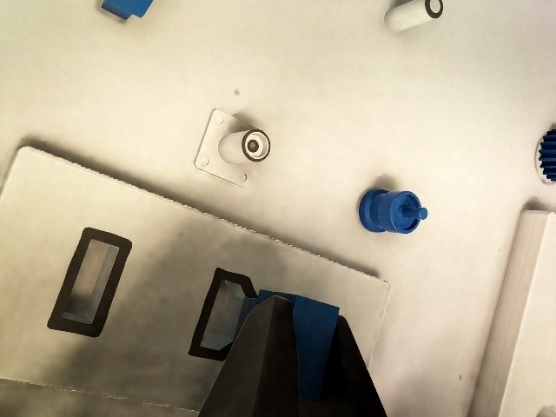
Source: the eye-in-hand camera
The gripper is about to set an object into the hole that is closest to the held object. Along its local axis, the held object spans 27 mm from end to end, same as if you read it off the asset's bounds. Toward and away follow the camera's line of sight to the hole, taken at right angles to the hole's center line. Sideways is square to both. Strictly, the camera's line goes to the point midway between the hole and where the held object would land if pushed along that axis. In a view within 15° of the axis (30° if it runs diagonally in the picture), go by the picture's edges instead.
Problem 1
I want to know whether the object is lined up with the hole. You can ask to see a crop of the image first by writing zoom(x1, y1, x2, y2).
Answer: zoom(160, 230, 320, 390)
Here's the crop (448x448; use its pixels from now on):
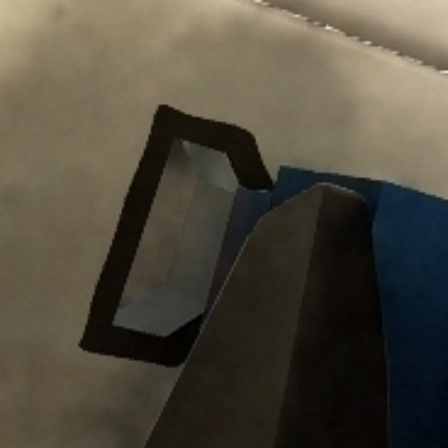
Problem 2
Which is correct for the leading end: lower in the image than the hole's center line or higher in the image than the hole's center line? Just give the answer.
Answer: Lower
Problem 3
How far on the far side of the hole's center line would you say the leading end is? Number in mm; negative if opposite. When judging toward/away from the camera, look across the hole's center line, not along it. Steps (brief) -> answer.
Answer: Leading end at [250, 283], hole at [187, 243]
Gap along the axis ≈ 9.0 mm
Pushed straight in, it lands at [207, 261]
Its miss has a component of 26.3 px to the far side
Scale that way ≈ 9.04 px/mm
Offset = 26.3 / 9.04 = 2.9 mm
So: 2.9
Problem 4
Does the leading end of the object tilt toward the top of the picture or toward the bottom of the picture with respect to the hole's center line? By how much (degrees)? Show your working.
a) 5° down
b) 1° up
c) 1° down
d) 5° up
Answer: Leading end at [250, 283]
20 mm back along its center line: [367, 318]
If it were straight, that would be at [366, 342]
The difference has a component of 21.8 px toward the top of the picture
At about 12.74 px/mm, that's 21.8 / 12.74 = 1.7 mm
Its back end leans asin(1.7 / 20) = 5° that way, so its leading end points toward the bottom of the picture
So: a
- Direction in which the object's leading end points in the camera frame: [-0.51, 0.06, 0.86]
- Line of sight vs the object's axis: 29°
